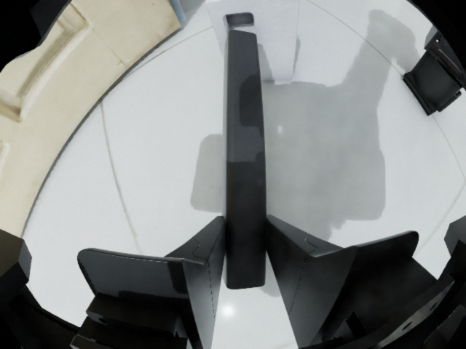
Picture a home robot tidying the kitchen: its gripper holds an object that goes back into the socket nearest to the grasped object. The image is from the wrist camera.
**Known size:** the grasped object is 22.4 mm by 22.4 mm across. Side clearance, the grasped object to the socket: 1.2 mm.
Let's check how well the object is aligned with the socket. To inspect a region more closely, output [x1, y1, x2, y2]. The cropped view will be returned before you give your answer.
[140, 0, 300, 160]
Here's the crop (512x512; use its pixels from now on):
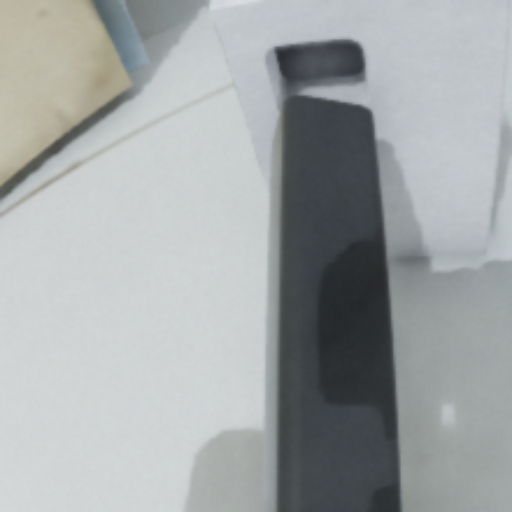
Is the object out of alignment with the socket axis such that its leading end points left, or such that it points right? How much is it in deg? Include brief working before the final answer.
Leading end at (320, 130)
50 mm back along its center line: (325, 285)
If it were straight, that would be at (321, 275)
The difference has a component of 4.5 px right
At about 4.87 px/mm, that's 4.5 / 4.87 = 0.9 mm
Its tail end leans asin(0.9 / 50) = 1° that way, so its leading end points left
Answer: Left, 1 degree
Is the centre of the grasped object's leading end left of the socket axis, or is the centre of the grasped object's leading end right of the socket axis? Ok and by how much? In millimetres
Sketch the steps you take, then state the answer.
Leading end at (320, 130), socket at (318, 79)
Gap along the axis ≈ 15.3 mm
Pushed straight in, it lands at (320, 98)
Its miss has a component of 2.2 px right
Scale that way ≈ 3.85 px/mm
Offset = 2.2 / 3.85 = 0.6 mm
Answer: Right, 0.6 mm
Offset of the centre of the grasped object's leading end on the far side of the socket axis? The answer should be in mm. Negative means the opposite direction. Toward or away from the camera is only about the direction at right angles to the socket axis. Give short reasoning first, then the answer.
Leading end at (320, 130), socket at (318, 79)
Gap along the axis ≈ 15.3 mm
Pushed straight in, it lands at (320, 98)
Its miss has a component of 18.7 px farther from the camera
Scale that way ≈ 2.91 px/mm
Offset = 18.7 / 2.91 = 6.4 mm
Answer: 6.4
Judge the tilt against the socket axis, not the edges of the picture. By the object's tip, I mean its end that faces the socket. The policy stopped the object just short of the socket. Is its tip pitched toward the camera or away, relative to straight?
Its tip is pitched toward the camera.
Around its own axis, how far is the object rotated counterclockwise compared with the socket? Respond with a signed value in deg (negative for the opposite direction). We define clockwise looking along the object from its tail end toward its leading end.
-21
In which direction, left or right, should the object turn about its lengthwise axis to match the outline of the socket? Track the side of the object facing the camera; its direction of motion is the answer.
Left
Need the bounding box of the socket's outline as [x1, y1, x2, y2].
[261, 37, 370, 119]
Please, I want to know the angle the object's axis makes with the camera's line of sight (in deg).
41 degrees
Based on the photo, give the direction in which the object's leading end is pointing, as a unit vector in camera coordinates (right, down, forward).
[0.00, -0.99, 0.15]
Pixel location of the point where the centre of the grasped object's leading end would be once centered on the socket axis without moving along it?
(318, 110)
